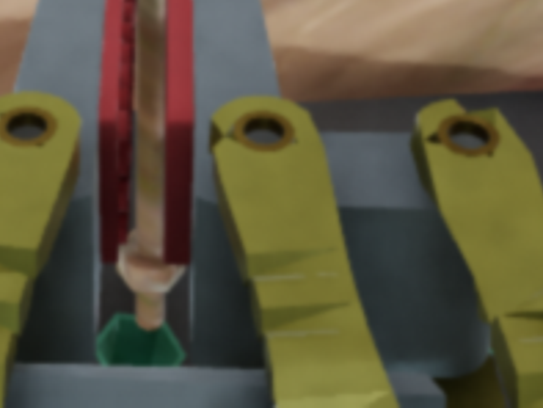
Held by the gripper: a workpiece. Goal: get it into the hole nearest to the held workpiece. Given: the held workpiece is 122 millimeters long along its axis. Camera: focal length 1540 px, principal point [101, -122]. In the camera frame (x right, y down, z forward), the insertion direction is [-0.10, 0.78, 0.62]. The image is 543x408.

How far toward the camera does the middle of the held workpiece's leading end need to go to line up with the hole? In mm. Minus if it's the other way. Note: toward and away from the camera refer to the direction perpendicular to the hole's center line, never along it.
-4.8
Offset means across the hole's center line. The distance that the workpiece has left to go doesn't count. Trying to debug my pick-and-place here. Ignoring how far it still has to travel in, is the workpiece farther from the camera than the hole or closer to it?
Closer
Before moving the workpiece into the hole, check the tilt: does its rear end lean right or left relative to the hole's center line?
left
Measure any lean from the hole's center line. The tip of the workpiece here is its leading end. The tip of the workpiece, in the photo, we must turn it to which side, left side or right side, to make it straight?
left
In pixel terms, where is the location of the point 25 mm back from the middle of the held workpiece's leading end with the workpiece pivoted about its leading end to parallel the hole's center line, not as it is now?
[170, 219]
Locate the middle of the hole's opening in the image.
[138, 350]
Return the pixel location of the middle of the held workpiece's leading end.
[150, 319]
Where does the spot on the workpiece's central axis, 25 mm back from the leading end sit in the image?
[151, 197]
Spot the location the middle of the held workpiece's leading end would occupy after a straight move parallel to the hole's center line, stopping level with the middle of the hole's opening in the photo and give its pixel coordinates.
[139, 375]
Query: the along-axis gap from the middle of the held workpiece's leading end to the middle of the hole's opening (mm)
15.5
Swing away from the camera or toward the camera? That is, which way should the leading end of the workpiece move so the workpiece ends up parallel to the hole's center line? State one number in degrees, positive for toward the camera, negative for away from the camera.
-9
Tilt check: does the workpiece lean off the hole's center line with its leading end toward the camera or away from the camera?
toward
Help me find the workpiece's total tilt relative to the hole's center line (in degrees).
12
